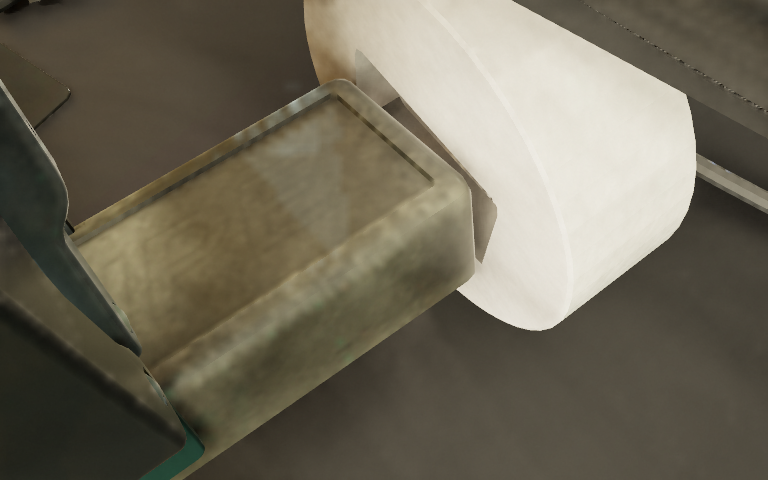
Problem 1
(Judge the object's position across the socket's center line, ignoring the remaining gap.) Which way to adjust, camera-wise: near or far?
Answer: Near.
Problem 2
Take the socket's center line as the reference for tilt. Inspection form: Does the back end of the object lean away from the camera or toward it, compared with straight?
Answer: The back end leans 1.9° toward the camera.
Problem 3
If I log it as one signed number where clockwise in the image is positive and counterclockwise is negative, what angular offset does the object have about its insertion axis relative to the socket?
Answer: -16.0°
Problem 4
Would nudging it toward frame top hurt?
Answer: No
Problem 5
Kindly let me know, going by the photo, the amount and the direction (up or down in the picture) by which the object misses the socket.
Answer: Down, 1.0 mm
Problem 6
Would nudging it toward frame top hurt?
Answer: No
